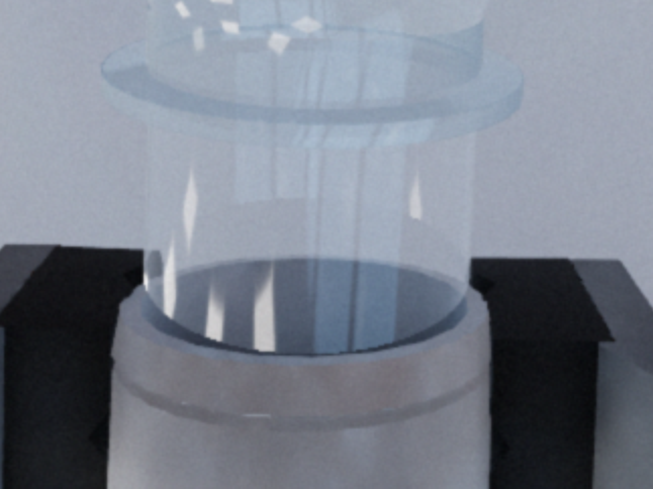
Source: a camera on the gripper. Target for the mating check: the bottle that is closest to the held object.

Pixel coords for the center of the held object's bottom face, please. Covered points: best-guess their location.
(306, 298)
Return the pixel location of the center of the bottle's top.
(315, 85)
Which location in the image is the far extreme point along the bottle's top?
(316, 42)
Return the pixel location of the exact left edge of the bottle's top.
(109, 80)
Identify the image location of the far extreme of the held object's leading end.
(308, 254)
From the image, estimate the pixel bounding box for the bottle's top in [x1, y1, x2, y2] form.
[102, 42, 521, 156]
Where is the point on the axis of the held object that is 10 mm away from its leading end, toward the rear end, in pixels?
(302, 426)
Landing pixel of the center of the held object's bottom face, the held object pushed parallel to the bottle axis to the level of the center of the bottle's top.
(314, 77)
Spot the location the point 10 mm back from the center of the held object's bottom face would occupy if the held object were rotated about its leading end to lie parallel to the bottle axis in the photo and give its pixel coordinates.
(302, 411)
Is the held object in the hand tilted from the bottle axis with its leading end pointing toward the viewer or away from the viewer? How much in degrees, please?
Away, 13°
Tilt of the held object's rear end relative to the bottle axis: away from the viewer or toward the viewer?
Toward
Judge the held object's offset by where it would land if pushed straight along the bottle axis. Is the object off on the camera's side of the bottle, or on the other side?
the other side
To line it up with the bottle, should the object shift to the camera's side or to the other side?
the camera's side
